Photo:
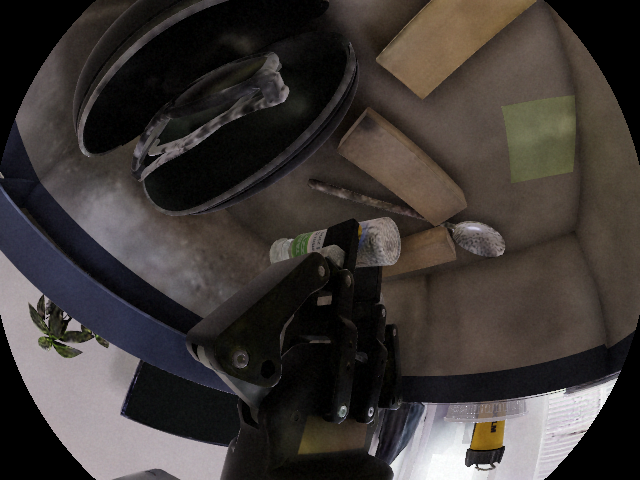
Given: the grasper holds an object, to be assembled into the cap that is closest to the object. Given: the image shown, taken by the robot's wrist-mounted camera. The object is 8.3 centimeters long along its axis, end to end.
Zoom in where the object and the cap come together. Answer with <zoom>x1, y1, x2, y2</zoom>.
<zoom>250, 170, 410, 330</zoom>
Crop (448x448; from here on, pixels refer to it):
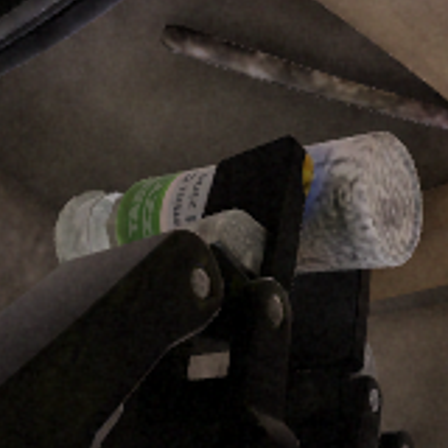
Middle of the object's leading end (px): x=137, y=231
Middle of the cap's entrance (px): x=123, y=237
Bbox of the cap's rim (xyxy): [88, 194, 156, 282]
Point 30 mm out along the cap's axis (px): x=197, y=210
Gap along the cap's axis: 6 mm
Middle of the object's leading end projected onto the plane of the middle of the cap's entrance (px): x=123, y=236
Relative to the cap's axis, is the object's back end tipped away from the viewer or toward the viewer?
Toward
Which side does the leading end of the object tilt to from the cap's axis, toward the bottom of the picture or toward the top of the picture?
Up
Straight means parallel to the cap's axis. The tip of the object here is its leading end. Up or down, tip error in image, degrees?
Up 9°
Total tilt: 10°
